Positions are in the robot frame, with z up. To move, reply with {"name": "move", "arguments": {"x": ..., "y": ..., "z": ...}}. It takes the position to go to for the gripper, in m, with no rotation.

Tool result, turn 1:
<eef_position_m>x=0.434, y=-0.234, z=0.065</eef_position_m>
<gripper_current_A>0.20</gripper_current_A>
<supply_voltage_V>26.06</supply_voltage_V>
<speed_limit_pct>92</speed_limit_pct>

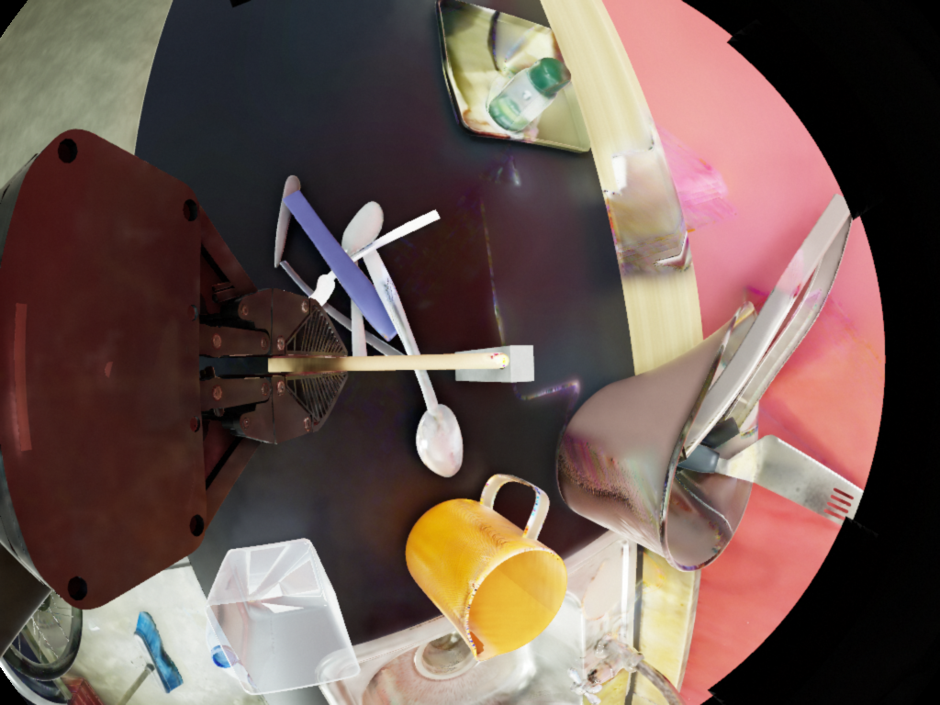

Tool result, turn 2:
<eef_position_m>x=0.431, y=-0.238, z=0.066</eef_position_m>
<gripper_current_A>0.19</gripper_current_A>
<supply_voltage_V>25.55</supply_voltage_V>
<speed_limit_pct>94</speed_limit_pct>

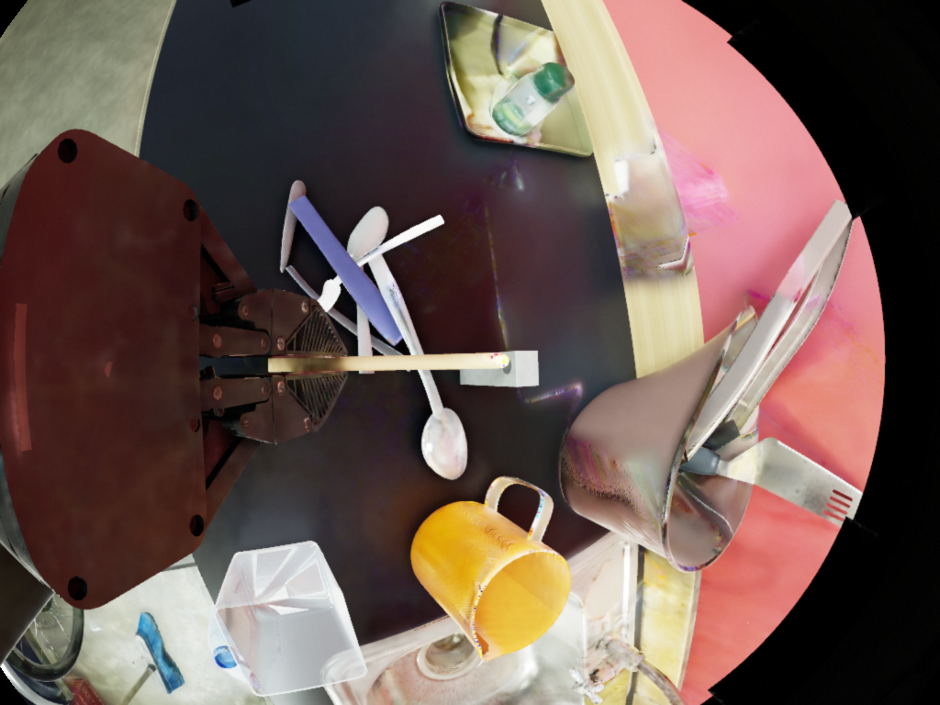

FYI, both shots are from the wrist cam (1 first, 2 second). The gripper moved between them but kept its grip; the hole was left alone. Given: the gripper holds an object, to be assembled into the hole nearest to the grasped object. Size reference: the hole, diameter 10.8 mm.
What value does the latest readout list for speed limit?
94%
